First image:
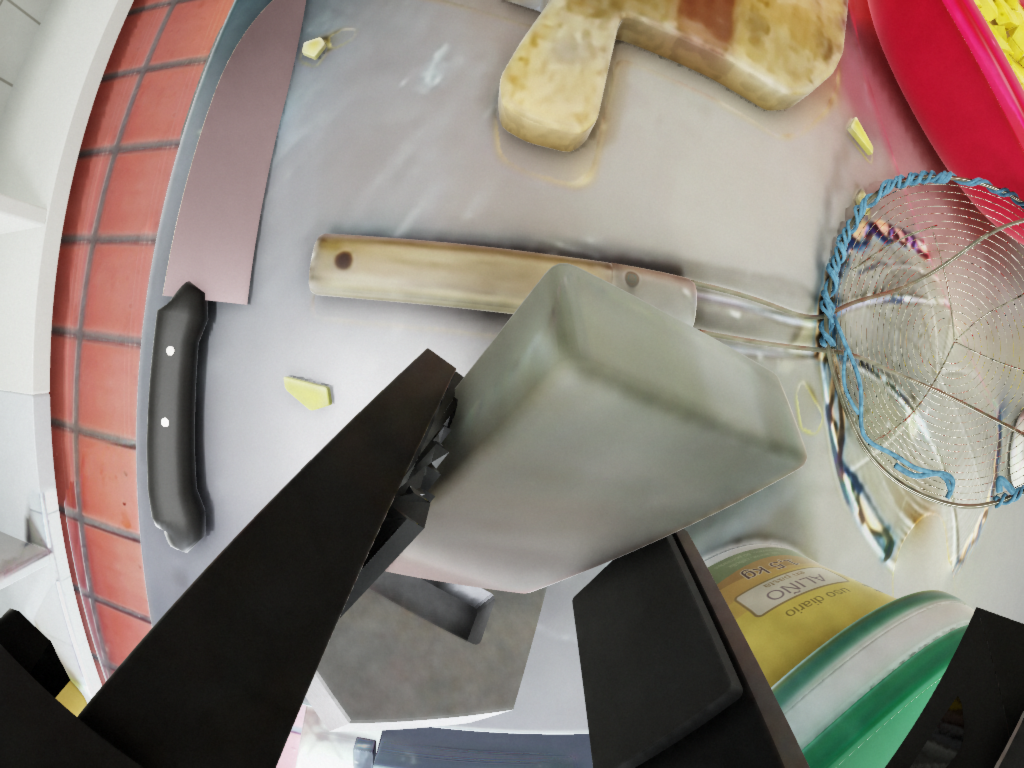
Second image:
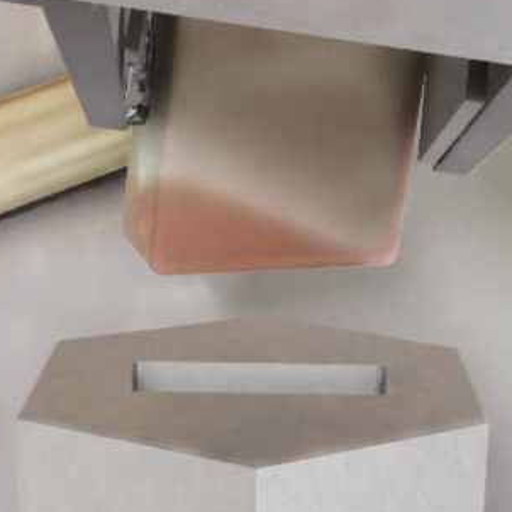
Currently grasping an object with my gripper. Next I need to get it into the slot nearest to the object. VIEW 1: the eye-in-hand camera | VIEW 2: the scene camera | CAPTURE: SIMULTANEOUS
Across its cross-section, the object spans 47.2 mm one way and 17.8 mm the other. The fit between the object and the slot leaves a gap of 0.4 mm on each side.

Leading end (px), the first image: (445, 550)
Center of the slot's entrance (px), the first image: (416, 582)
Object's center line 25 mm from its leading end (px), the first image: (492, 519)
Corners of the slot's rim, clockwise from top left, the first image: (359, 517), (496, 596), (478, 646), (329, 564)
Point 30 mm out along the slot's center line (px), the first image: (458, 538)
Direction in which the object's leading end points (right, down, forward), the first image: [-0.51, 0.53, 0.68]
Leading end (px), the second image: (260, 255)
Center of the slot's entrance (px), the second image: (260, 377)
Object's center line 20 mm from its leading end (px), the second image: (272, 151)
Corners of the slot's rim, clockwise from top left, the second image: (133, 361), (385, 365), (392, 394), (123, 391)
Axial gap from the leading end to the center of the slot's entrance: 23.3 mm
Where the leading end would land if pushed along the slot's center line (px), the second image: (257, 378)
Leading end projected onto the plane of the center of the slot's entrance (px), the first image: (414, 583)
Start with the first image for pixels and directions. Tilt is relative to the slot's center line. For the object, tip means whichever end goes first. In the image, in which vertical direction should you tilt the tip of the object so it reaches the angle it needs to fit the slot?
Down
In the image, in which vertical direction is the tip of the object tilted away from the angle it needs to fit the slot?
Up
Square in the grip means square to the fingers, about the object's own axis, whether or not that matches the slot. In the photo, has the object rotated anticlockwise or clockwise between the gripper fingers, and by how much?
It has rotated 21° anticlockwise between the fingers.
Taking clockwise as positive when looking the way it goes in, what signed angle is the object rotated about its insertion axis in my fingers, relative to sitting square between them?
-21°
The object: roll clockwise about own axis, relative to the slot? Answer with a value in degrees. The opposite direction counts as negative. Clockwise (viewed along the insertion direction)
-22
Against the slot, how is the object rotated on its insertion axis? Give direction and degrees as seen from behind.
Anticlockwise 22°
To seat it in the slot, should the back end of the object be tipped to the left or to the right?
left
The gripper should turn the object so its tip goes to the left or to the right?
So the tip goes to the right.
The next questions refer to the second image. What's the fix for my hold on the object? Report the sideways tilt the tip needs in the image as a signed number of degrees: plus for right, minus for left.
5°
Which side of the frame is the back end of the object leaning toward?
Right
